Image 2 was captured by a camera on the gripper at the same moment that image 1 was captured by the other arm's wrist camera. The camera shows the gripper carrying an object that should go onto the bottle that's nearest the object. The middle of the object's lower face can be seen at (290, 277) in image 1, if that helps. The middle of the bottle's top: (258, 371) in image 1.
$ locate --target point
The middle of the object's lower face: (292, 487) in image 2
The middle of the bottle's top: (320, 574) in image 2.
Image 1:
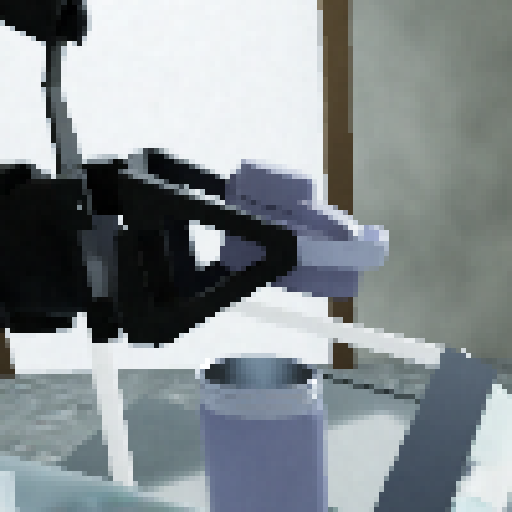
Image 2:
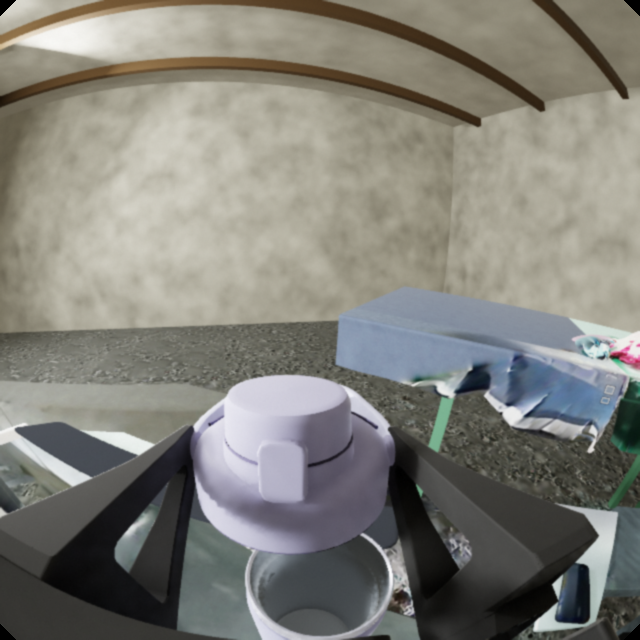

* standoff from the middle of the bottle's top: 41.4 mm
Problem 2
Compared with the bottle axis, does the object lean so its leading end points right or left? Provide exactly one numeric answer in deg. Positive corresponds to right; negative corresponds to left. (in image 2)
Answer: 2
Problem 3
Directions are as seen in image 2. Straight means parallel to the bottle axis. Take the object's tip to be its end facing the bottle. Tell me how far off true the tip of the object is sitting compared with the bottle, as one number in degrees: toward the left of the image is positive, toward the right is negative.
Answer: -2°
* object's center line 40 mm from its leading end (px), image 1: (300, 184)
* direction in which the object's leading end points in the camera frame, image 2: [-0.01, 0.99, 0.11]
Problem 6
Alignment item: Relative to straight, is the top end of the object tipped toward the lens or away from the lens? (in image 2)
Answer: The top end is tipped 10° away from the lens.
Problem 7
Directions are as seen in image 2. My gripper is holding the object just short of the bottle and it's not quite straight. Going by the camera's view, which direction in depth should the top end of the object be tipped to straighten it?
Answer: Toward the camera
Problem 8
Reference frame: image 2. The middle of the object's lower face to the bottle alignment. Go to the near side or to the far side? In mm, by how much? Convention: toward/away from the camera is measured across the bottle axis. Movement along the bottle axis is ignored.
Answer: near side, 17.3 mm
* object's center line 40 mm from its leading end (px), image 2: (289, 391)
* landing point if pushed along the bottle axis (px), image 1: (294, 366)
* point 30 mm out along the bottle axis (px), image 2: (324, 541)
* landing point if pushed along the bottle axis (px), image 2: (292, 542)
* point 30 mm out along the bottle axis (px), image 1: (254, 306)
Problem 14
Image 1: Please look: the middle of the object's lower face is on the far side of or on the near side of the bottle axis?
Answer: far side
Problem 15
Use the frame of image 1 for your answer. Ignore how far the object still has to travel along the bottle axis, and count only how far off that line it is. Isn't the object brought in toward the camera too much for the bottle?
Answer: No
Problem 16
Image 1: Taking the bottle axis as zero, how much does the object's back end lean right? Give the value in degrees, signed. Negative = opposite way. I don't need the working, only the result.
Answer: 10
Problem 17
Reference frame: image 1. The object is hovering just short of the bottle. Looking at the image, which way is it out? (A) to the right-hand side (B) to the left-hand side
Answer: A
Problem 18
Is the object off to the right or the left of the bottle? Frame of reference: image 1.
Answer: It's off to the right.
